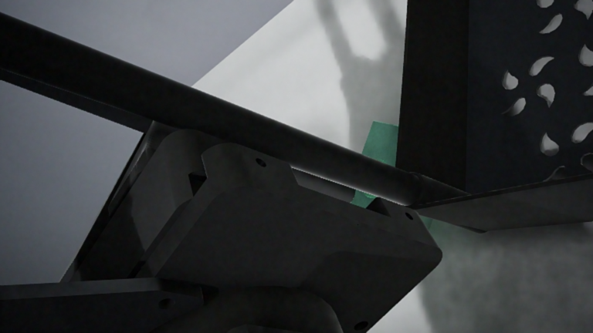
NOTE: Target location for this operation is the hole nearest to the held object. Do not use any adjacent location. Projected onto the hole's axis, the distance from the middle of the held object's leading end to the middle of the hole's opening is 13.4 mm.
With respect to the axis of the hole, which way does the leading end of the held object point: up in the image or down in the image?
down

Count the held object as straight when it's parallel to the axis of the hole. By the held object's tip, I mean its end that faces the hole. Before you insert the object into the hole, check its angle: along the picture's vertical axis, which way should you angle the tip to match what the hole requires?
Up

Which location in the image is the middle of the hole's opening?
(375, 178)

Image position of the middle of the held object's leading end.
(346, 193)

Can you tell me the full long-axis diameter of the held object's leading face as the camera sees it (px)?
28 px

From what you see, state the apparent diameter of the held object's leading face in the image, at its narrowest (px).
17 px

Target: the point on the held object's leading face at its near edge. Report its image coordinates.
(355, 196)

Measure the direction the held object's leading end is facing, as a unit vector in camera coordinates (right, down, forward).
[0.78, 0.31, 0.55]

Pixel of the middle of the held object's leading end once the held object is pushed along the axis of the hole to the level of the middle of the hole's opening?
(367, 200)

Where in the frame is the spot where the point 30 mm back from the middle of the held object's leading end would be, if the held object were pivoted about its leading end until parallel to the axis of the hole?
(295, 176)
